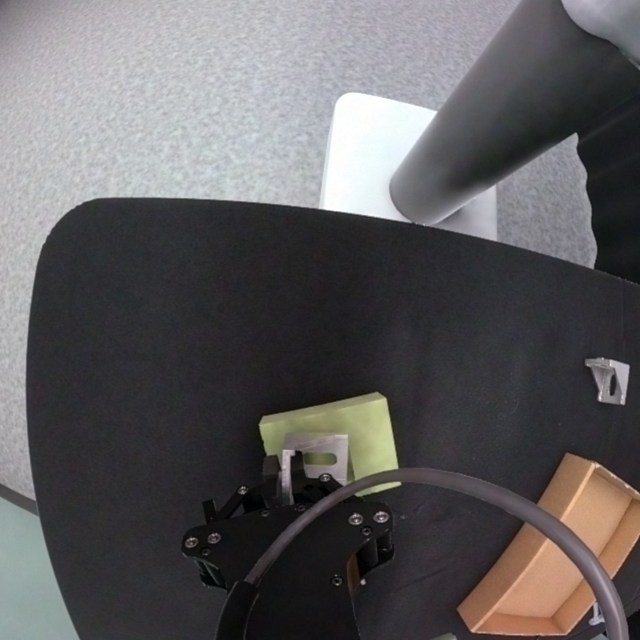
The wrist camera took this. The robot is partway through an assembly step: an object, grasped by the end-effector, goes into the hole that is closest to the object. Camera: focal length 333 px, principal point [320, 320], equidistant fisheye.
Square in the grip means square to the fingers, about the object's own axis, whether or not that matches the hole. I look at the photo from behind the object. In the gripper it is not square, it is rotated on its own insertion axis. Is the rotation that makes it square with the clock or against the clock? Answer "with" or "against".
against
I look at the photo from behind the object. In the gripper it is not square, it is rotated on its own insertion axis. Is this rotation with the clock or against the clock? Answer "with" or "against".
with
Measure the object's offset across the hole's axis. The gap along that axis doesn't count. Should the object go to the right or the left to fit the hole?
It should go to the right.
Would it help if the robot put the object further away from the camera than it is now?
Yes
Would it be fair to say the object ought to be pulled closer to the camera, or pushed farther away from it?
pushed
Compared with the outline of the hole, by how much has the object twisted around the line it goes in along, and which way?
Clockwise, 13°.
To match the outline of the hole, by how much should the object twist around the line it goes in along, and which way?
Anticlockwise, 13°.
